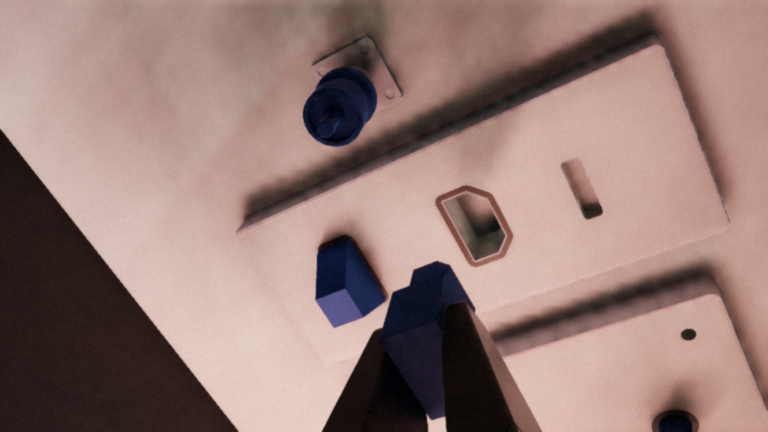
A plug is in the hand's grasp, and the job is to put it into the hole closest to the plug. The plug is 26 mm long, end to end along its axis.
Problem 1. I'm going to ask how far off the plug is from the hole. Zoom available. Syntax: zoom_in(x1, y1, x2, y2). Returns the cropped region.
zoom_in(330, 60, 640, 370)
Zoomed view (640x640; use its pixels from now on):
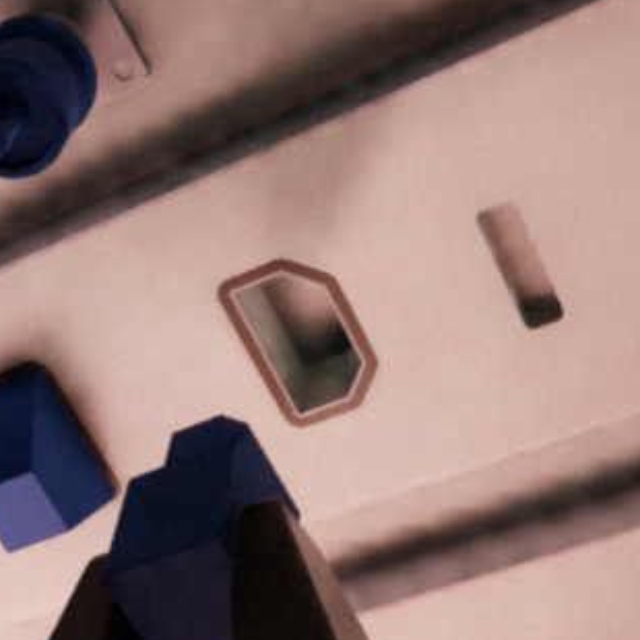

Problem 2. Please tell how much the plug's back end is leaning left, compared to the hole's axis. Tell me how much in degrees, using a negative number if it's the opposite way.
0

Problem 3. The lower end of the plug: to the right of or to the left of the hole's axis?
Left

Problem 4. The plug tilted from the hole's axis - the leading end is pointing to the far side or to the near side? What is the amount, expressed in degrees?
1 degree to the near side

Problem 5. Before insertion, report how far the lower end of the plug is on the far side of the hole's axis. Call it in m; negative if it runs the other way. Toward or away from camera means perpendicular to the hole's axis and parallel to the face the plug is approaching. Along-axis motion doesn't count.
0.0029

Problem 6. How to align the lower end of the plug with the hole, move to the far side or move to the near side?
Near side
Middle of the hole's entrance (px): (304, 340)
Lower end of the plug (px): (240, 480)
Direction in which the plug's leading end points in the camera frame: [0.18, -0.48, 0.86]
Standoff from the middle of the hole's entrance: 0.0275 m
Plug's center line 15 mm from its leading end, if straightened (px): (227, 567)
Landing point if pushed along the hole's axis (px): (260, 356)
